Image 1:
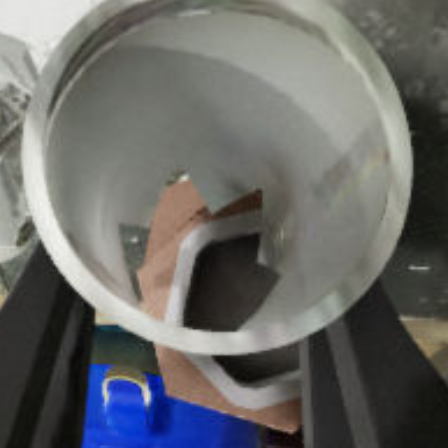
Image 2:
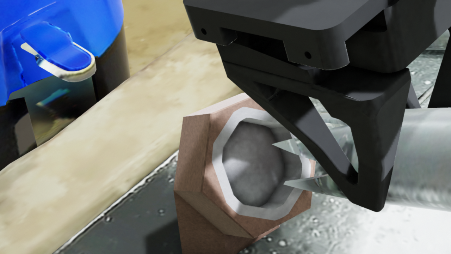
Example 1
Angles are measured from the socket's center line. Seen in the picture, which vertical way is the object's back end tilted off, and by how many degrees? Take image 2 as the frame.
Down, 2°

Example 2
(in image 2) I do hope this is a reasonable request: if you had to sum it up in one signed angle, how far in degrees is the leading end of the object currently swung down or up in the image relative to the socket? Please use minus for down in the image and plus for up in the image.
+2°

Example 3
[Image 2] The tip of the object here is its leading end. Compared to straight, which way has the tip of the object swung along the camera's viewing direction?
Toward the camera

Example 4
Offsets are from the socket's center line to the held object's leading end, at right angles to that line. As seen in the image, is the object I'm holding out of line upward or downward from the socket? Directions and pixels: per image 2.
upward

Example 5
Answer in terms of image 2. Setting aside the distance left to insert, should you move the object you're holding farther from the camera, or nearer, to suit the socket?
Nearer

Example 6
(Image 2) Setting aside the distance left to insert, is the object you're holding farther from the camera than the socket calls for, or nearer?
Farther

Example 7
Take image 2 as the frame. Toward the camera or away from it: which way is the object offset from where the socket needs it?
Away
